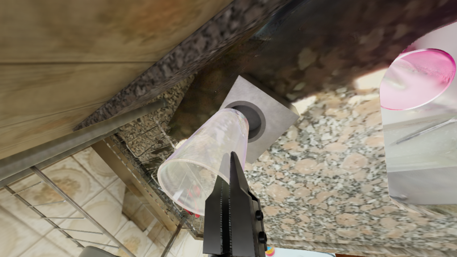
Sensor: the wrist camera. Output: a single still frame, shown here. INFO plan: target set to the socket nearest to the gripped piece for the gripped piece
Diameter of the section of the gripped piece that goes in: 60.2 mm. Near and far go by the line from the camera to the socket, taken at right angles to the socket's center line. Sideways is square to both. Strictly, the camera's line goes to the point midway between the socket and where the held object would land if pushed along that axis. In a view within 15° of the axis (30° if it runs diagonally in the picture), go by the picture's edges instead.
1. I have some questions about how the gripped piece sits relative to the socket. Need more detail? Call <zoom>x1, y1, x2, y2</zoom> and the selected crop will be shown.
<zoom>150, 80, 310, 240</zoom>
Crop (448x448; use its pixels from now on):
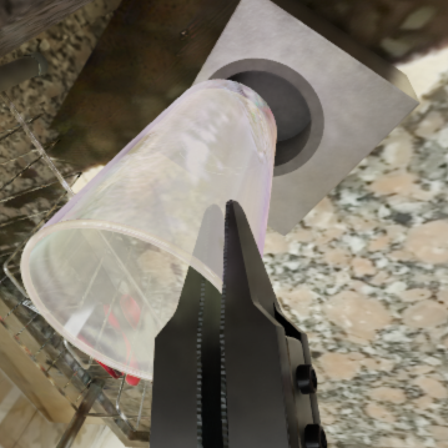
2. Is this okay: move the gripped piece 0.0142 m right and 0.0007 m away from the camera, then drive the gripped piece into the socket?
No. Swing the gripped piece's back end 3.2° left and 2.6° toward the camera, pivoting on its leading end. Then make that move, and slide it straight in.
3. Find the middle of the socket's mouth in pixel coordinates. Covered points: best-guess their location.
(257, 122)
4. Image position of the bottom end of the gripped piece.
(224, 127)
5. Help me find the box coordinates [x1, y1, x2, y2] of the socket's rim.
[206, 70, 311, 167]
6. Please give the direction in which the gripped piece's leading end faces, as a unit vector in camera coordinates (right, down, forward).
[0.25, -0.50, 0.83]
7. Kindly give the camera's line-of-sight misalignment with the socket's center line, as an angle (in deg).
26.7
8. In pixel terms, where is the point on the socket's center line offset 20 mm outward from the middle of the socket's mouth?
(249, 137)
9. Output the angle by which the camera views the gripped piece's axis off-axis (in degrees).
32.3
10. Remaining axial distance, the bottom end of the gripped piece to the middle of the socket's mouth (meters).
0.0251 m
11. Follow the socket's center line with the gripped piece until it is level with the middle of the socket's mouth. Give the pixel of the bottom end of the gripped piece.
(236, 109)
